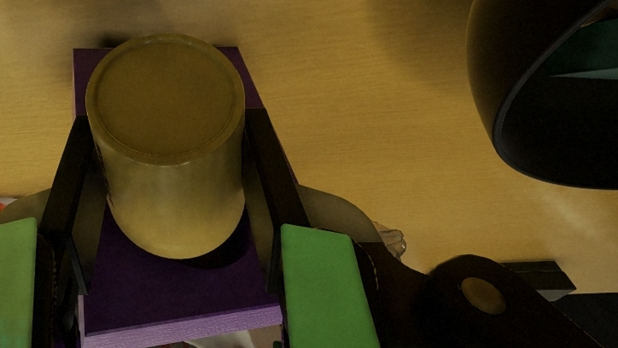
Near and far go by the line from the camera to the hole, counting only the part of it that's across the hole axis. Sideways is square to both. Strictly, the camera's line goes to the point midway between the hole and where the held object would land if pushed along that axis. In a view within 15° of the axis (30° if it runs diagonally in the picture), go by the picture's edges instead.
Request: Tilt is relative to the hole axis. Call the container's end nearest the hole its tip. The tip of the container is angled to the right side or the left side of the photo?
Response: It is angled to the right side.

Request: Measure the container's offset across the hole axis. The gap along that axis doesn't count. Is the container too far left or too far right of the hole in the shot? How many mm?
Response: Left, 7.7 mm

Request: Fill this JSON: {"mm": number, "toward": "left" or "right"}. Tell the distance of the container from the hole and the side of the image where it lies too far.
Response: {"mm": 7.7, "toward": "left"}

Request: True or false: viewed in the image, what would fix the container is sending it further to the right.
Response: True

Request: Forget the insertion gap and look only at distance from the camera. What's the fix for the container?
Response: Move it away from the camera.

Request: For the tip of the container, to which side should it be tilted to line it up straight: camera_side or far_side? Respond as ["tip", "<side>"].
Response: ["tip", "camera_side"]

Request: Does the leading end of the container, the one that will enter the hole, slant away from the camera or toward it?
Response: away

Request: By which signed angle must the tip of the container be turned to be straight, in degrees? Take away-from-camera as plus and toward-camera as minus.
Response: -8°
